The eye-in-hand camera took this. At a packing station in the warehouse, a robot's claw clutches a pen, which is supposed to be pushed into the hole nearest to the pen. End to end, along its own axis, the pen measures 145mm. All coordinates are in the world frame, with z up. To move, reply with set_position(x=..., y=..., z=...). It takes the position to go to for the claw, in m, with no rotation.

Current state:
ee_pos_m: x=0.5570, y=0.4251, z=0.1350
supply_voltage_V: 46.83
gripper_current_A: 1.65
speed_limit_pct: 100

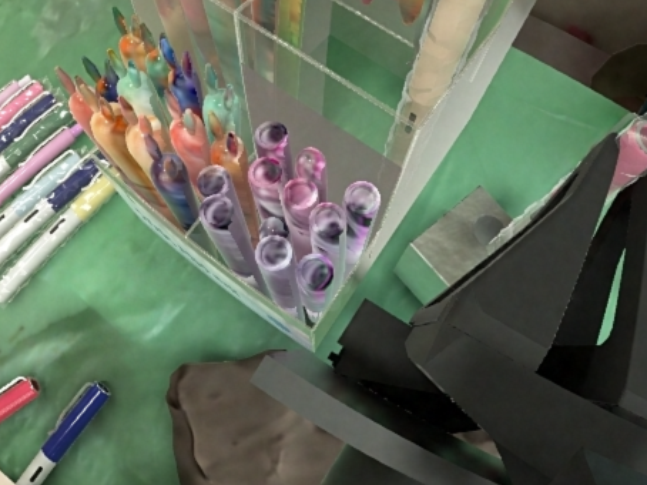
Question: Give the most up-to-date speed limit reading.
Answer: 100%

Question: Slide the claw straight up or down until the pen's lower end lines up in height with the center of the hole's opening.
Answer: set_position(x=0.5570, y=0.4251, z=0.1342)
